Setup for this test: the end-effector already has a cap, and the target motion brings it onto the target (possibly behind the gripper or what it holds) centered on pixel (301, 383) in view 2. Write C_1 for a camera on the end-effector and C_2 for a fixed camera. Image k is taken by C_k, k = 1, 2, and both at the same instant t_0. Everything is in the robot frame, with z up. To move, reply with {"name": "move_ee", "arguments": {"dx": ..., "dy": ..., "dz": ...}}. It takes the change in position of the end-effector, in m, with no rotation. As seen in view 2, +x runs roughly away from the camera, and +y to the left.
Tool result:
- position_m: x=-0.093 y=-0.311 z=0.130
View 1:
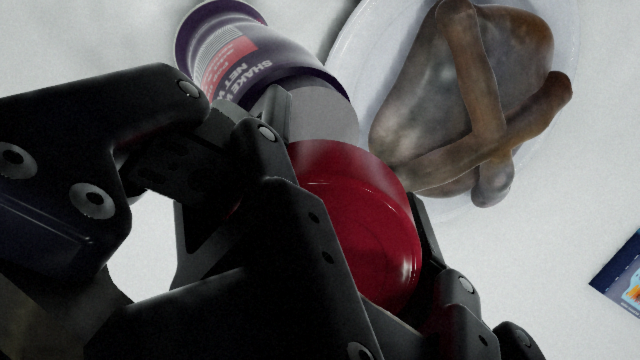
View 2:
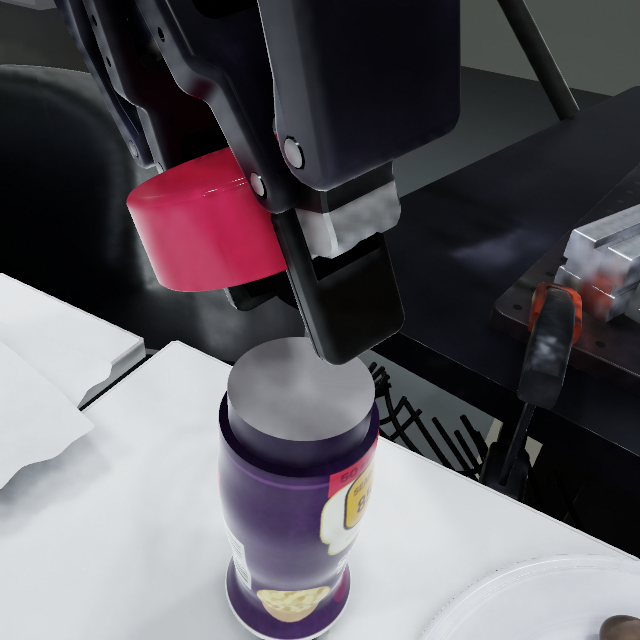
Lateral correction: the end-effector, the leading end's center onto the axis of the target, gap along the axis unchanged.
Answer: {"name": "move_ee", "arguments": {"dx": -0.005, "dy": -0.013, "dz": 0.000}}

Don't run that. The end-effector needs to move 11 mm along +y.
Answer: {"name": "move_ee", "arguments": {"dx": 0.000, "dy": 0.011, "dz": 0.000}}
